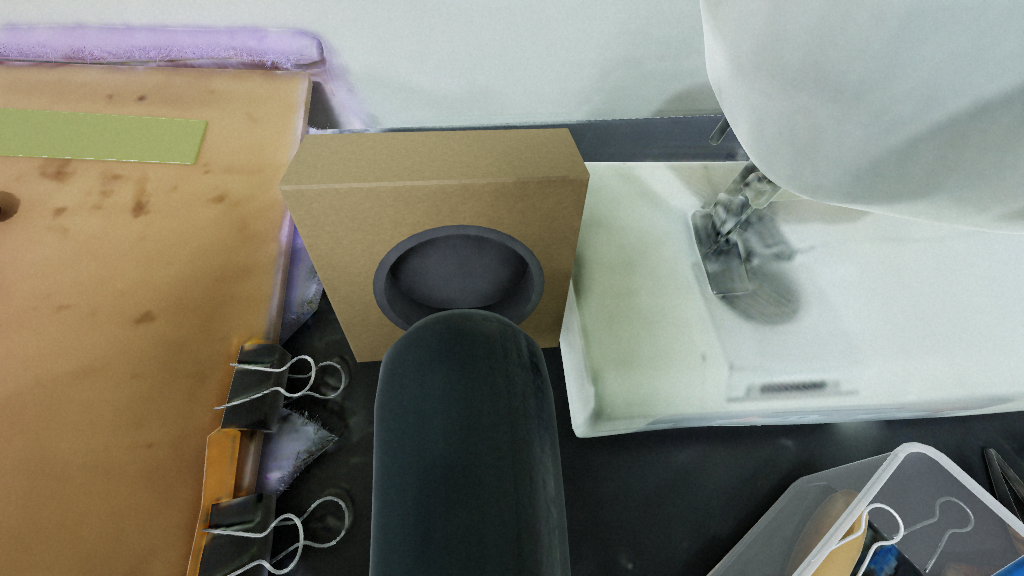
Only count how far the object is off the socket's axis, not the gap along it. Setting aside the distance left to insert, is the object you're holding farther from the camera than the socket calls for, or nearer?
Farther
